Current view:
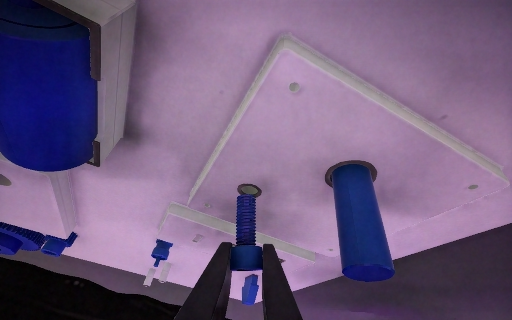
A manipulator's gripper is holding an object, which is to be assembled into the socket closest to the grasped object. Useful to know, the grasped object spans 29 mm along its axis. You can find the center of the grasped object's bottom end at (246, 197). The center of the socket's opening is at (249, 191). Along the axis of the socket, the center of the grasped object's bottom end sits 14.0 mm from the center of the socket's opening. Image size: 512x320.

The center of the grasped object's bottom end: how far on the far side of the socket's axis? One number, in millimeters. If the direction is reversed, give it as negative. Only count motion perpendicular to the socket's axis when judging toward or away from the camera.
-15.3

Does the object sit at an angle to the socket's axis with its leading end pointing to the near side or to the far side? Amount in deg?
Near side, 13.8 degrees

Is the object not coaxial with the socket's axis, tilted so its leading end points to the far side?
No

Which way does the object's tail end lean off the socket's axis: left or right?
Right

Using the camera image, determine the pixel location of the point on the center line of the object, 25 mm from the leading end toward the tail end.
(247, 260)

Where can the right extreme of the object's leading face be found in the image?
(256, 197)

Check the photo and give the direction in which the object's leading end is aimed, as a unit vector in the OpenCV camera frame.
[-0.03, -0.89, 0.46]

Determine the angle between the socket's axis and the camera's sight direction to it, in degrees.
55.7 degrees

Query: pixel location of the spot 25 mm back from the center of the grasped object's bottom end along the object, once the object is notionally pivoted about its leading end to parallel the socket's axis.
(236, 255)

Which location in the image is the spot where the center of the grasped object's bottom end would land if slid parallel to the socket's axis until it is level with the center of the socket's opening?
(250, 172)
